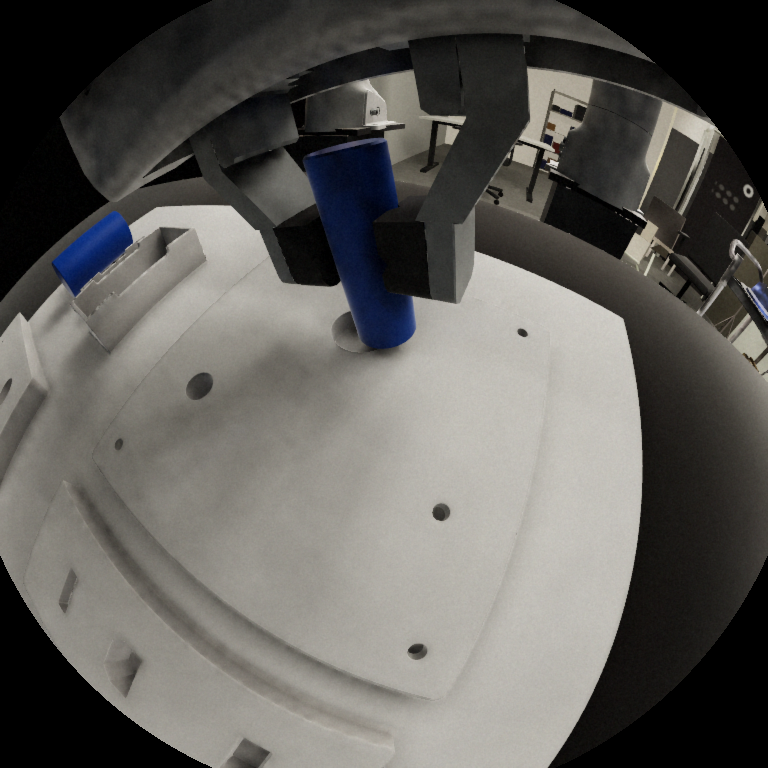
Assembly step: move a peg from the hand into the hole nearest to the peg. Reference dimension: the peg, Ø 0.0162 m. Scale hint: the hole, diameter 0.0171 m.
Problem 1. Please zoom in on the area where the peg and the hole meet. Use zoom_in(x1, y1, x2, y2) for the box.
zoom_in(200, 80, 560, 440)
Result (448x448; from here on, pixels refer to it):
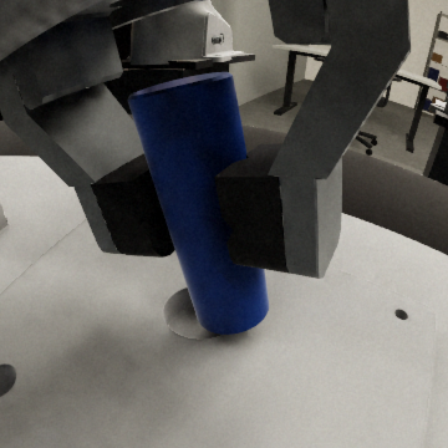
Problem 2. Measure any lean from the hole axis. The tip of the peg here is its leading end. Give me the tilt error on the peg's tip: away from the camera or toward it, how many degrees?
Toward the camera, 3.8°
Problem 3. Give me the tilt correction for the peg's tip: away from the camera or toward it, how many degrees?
Away from the camera, 3.8°
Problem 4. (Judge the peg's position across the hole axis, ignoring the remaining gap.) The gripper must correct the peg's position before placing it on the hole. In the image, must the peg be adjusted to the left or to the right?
To the left
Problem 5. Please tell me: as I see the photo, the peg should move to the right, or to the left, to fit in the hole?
To the left
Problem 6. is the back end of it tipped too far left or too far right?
left
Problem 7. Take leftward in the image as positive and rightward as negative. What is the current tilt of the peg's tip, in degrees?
-12.2°
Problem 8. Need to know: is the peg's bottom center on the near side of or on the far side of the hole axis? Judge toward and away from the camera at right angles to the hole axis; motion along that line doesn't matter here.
near side
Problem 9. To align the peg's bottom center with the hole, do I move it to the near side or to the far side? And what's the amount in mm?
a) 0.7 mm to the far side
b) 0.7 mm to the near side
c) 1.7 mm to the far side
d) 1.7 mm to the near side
c
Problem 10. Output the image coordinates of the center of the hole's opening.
(200, 309)
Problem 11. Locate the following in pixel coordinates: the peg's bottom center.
(232, 309)
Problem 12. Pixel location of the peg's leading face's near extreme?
(233, 335)
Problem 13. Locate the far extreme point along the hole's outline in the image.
(202, 285)
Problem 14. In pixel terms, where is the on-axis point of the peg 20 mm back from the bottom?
(215, 232)
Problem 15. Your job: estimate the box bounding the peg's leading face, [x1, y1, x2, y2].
[197, 286, 269, 336]
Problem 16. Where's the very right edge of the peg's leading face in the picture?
(269, 305)
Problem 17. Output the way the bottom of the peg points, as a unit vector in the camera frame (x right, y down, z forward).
[0.17, 0.60, 0.78]
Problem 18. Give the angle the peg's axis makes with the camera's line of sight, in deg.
48.8°
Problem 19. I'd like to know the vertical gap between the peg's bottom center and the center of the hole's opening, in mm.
2.1 mm
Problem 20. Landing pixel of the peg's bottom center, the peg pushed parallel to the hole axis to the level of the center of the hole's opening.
(232, 316)
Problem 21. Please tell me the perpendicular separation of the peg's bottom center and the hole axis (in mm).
7.4 mm
